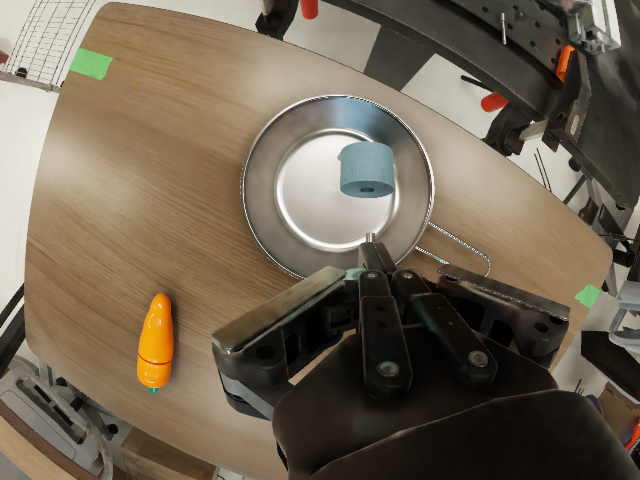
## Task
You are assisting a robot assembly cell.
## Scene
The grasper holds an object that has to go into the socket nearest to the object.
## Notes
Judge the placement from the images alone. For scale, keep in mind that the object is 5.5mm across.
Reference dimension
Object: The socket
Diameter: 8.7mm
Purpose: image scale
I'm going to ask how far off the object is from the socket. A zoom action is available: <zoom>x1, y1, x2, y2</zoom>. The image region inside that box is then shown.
<zoom>300, 160, 400, 260</zoom>
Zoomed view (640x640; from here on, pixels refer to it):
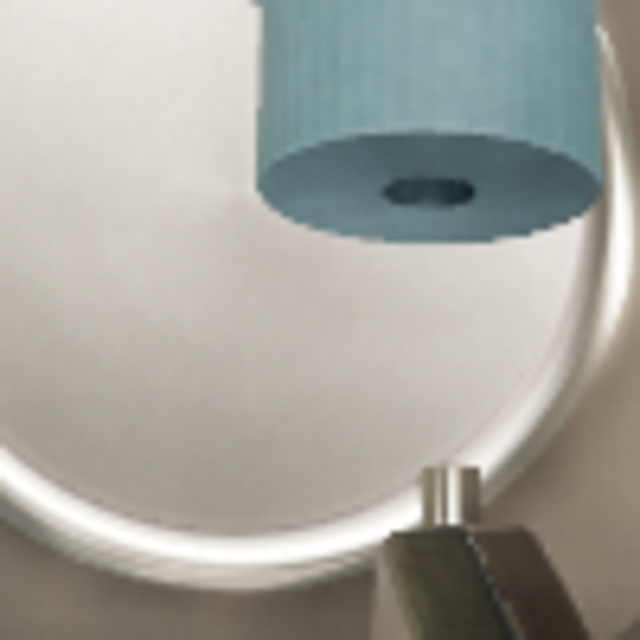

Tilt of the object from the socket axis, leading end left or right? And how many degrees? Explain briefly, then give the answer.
Leading end at (448, 467)
10 mm back along its center line: (453, 580)
If it were straight, that would be at (446, 579)
The difference has a component of 7.0 px right
At about 11.32 px/mm, that's 7.0 / 11.32 = 0.6 mm
Its back end leans asin(0.6 / 10) = 3° that way, so its leading end points left
Answer: 3 degrees left

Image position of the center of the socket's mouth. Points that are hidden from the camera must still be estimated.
(429, 192)

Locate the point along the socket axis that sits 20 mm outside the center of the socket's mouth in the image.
(427, 405)

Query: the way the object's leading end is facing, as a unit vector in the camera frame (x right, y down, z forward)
[-0.03, -0.99, 0.10]

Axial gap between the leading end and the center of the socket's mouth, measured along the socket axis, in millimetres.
25.5 mm

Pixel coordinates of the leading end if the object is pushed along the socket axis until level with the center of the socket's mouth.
(450, 194)

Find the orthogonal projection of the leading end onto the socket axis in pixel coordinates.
(426, 466)

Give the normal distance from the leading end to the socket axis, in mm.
2.1
